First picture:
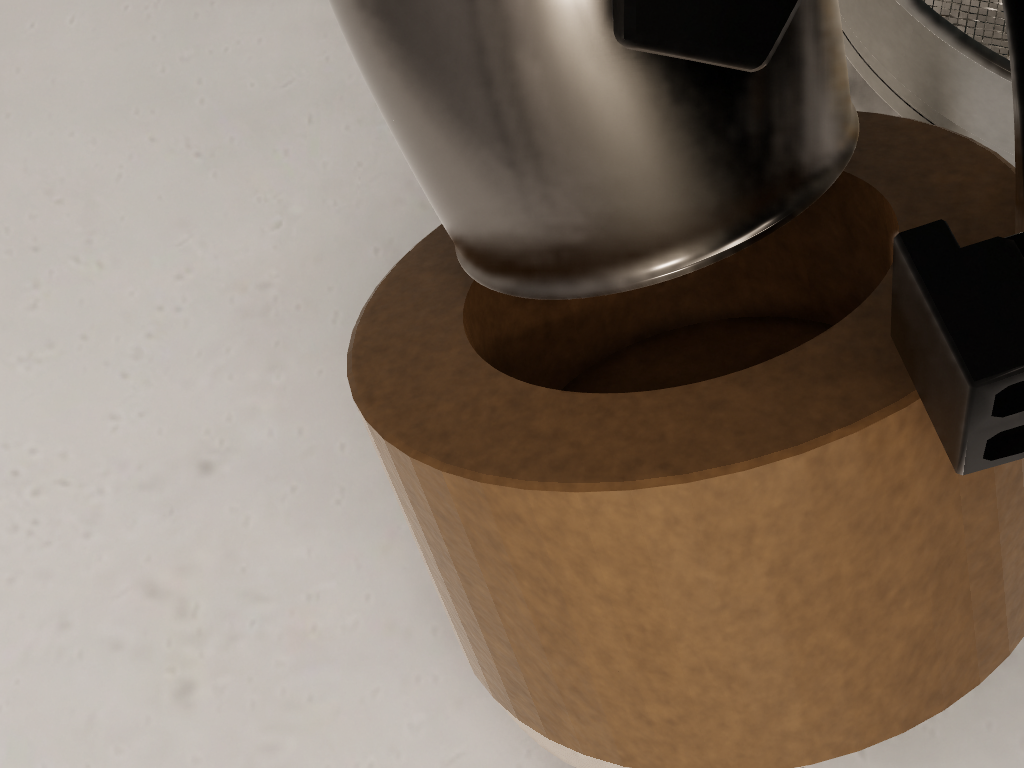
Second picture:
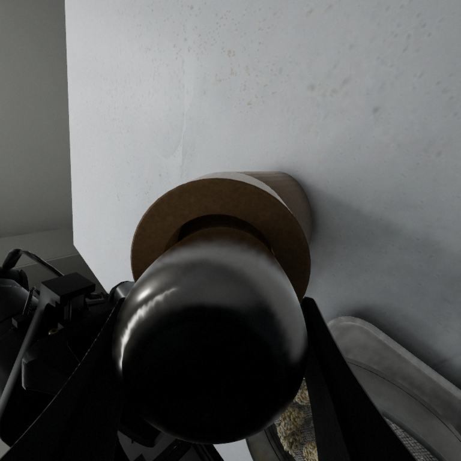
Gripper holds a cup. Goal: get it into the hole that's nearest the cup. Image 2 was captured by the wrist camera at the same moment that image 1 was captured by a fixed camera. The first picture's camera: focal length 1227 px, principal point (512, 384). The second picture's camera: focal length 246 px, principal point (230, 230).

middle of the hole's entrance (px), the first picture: (671, 261)
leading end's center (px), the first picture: (649, 181)
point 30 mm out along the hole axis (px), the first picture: (633, 100)
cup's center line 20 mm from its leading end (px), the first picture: (613, 74)
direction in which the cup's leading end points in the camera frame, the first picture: [0.35, 0.78, 0.52]
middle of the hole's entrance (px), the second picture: (218, 270)
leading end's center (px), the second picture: (222, 281)
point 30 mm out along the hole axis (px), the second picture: (212, 294)
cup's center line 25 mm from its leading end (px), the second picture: (218, 302)
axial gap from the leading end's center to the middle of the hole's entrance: 13.8 mm
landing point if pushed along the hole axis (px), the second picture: (224, 271)
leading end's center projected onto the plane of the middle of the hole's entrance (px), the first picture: (666, 251)

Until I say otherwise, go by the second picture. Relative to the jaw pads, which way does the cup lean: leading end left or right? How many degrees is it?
1° right

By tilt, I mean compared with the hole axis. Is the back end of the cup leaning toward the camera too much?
Yes

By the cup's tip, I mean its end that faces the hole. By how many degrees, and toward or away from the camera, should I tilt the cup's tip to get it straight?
5 degrees, toward the camera.
